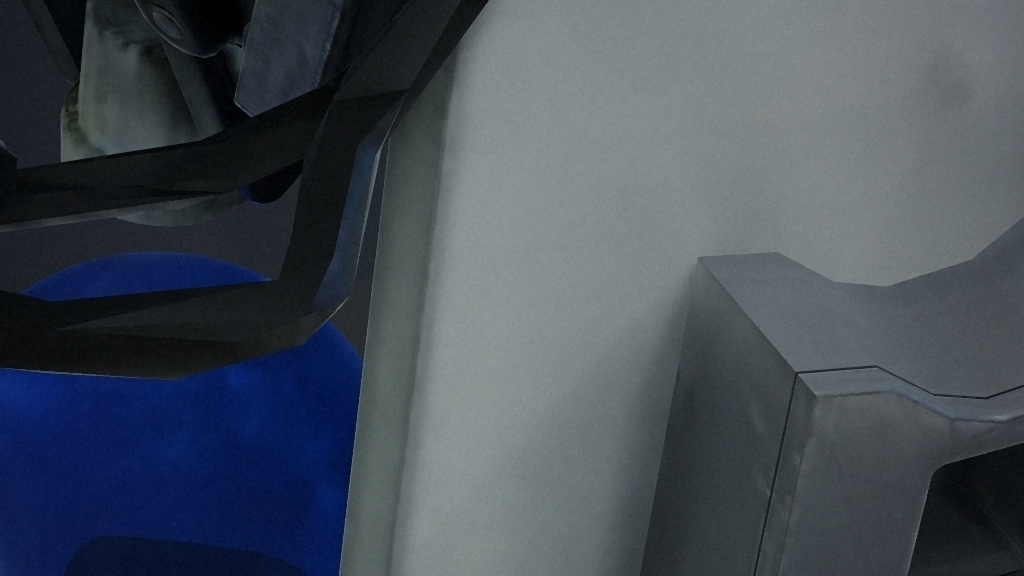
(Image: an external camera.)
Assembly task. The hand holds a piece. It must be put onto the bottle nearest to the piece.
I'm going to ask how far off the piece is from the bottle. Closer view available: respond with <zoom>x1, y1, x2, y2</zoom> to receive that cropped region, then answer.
<zoom>0, 0, 490, 490</zoom>
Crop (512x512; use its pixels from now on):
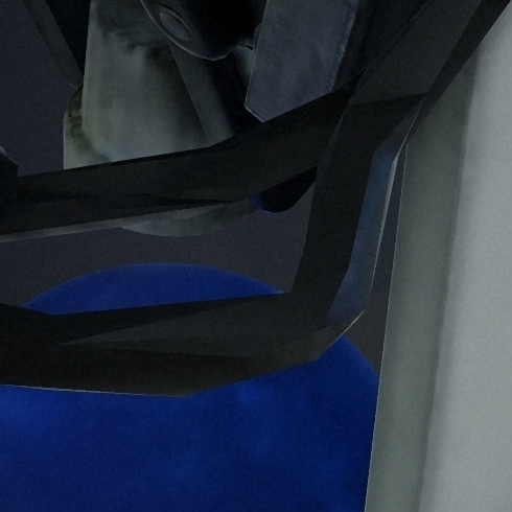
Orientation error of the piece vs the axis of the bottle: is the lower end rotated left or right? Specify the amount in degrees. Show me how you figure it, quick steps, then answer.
Lower end at (171, 167)
10 mm back along its center line: (173, 102)
If it were straight, that would be at (175, 98)
The difference has a component of 2.2 px left
At about 8.6 px/mm, that's 2.2 / 8.6 = 0.3 mm
Its top leans asin(0.3 / 10) = 2° that way, so its lower end points right
Answer: 2 degrees right
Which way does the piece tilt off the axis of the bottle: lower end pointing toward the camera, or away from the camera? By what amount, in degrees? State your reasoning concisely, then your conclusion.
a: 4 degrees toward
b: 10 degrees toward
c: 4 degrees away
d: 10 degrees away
Lower end at (171, 167)
10 mm back along its center line: (173, 102)
If it were straight, that would be at (175, 98)
The difference has a component of 3.6 px toward the camera
At about 4.97 px/mm, that's 3.6 / 4.97 = 0.7 mm
Its top leans asin(0.7 / 10) = 4° that way, so its lower end points away from the camera
Answer: c
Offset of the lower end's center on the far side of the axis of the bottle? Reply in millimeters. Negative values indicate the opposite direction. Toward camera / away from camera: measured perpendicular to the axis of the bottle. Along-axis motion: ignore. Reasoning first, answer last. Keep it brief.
Lower end at (171, 167), bottle at (174, 297)
Gap along the axis ≈ 22.0 mm
Pushed straight on, it lands at (162, 312)
Its miss has a component of 15.2 px toward the camera
Scale that way ≈ 5.09 px/mm
Offset = 15.2 / 5.09 = 3.0 mm
Answer: -3.0
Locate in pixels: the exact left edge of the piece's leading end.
(63, 162)
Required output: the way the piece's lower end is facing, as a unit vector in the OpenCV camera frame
[-0.08, 0.74, 0.67]
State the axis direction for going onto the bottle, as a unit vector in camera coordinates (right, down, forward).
[-0.11, 0.78, 0.61]
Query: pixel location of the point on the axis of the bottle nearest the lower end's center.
(183, 153)
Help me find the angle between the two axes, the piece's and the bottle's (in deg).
4
